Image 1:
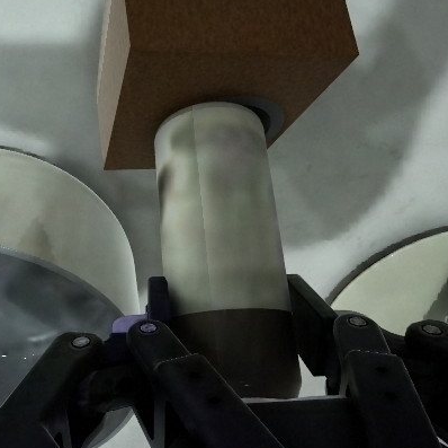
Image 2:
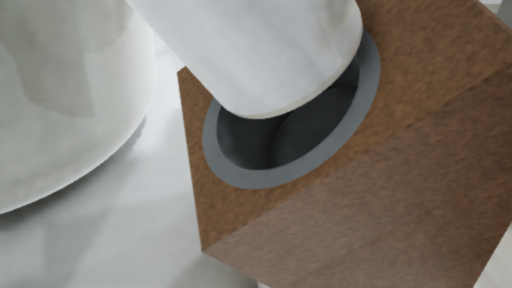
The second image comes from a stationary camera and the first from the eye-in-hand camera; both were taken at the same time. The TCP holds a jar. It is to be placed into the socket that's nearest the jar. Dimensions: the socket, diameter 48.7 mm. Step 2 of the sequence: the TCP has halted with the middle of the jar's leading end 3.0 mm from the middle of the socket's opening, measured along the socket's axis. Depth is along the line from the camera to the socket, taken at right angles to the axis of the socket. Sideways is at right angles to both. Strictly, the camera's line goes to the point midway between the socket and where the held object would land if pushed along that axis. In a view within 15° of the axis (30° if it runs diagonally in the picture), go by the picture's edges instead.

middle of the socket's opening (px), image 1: (216, 134)
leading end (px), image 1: (207, 132)
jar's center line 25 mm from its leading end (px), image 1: (211, 185)
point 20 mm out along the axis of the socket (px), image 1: (223, 175)
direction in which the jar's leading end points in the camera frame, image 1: [-0.03, -0.95, 0.30]
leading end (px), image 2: (290, 61)
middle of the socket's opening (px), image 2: (281, 97)
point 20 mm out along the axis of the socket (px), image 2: (241, 54)
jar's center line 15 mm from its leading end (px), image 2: (264, 23)
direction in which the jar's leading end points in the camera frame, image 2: [0.53, 0.59, 0.61]
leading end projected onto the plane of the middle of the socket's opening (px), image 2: (295, 67)
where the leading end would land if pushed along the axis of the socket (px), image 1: (206, 126)

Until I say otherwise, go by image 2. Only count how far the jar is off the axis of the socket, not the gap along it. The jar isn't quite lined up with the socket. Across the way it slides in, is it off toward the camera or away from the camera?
away

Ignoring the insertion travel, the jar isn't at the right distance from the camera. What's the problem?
It's too far from the camera.

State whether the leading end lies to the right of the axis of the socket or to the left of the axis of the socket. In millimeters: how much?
8.8 mm right

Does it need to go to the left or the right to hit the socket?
left

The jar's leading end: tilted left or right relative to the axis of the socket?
left

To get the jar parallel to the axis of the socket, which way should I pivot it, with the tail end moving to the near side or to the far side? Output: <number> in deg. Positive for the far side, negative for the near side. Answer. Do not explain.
-5
